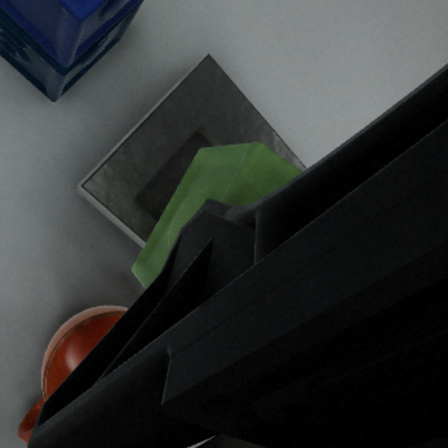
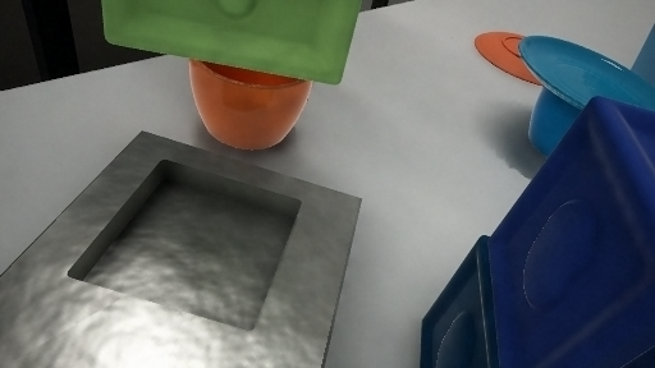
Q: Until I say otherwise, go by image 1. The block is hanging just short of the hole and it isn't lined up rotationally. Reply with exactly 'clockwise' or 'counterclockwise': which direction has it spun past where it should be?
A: counterclockwise

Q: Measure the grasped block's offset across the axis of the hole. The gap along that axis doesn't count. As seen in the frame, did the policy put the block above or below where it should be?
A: Below

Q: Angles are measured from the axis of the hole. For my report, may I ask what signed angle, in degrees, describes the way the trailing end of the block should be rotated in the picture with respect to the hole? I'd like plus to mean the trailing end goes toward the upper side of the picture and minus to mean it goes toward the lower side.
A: +6.1°

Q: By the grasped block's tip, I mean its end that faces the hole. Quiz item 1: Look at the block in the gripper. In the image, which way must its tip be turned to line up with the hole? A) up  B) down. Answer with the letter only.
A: B

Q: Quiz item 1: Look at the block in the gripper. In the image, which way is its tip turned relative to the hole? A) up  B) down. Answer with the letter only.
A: A

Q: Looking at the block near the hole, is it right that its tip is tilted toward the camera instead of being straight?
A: No

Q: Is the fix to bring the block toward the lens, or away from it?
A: Away from the lens, 16.9 mm.
